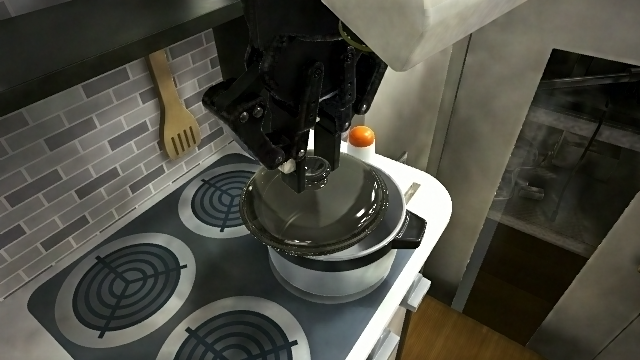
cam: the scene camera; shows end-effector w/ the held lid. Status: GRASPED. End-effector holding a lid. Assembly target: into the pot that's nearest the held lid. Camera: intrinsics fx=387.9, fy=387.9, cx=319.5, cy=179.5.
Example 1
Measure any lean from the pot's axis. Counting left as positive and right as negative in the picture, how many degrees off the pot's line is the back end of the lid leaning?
1.9°
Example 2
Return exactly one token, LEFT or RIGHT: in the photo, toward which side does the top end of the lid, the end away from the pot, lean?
LEFT
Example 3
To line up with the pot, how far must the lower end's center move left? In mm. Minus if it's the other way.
-15.0
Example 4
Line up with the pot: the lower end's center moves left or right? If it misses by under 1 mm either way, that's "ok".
Right
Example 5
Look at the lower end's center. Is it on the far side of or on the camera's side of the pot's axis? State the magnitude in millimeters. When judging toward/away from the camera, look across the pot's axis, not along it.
11.8 mm to the camera's side
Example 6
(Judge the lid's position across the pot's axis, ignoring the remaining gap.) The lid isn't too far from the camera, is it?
No, it isn't.
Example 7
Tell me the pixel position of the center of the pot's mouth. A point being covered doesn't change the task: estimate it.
x=332, y=199
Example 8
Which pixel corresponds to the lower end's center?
x=314, y=203
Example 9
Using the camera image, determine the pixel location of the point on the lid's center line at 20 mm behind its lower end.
x=312, y=185
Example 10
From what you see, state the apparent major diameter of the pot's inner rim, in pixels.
140
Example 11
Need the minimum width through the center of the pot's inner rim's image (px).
98
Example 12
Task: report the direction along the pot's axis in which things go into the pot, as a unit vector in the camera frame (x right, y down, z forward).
[0.03, 0.75, 0.66]
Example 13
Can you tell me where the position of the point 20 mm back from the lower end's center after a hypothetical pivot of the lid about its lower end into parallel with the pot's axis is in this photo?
x=313, y=185
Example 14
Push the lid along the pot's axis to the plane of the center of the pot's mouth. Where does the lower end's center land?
x=314, y=210
